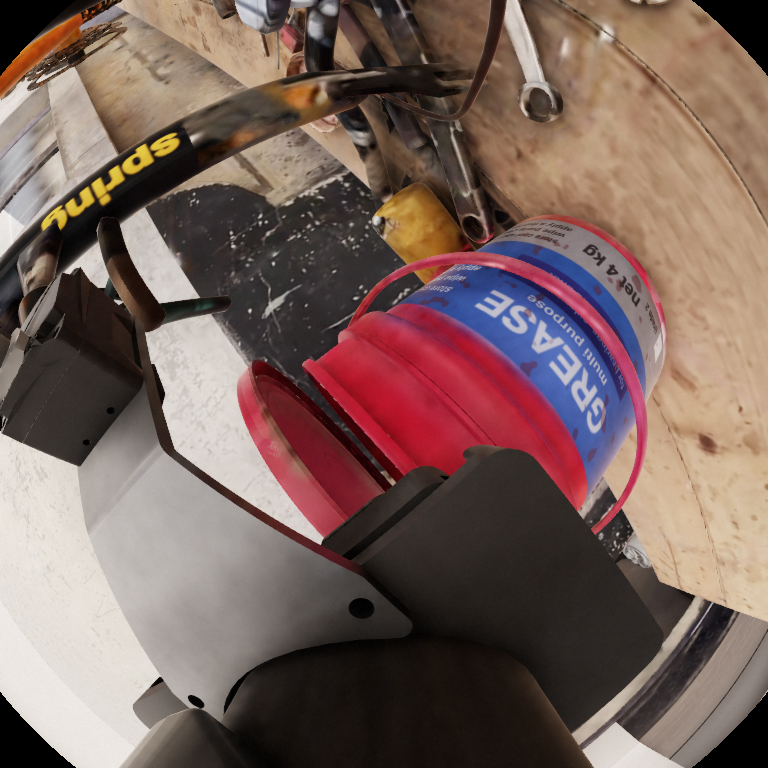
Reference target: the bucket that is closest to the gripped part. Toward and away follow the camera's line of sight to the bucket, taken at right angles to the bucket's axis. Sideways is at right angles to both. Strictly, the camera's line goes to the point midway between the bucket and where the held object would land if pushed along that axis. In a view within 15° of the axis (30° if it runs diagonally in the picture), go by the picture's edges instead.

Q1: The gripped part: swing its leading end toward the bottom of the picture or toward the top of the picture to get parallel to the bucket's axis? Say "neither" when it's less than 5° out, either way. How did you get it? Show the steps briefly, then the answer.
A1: Leading end at x=364, y=476
10 mm back along its center line: x=353, y=485
If it were straight, that would be at x=353, y=485
The difference has a component of 0.1 px toward the top of the picture
At about 1.46 px/mm, that's 0.1 / 1.46 = 0.1 mm
Its tail end leans asin(0.1 / 10) = 1° that way, so its leading end points toward the bottom of the picture
Final answer: neither
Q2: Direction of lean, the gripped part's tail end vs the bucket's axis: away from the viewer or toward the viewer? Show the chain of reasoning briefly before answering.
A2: If it were straight, the gripped part would be seen about 92° from end-on
It's seen about 98° from end-on
Its tail end leans 98 - 92 = 6° away from the viewer, so its leading end points toward the viewer
Final answer: away
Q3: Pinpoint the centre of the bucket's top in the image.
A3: x=404, y=487
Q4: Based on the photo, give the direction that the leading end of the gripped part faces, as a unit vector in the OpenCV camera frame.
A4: [0.75, -0.66, 0.08]
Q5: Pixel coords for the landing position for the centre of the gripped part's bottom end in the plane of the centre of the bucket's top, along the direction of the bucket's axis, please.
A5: x=380, y=461
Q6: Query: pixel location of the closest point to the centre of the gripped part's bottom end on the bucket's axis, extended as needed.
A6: x=386, y=502
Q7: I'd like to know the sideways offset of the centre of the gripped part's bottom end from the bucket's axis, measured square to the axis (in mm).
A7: 25.8 mm
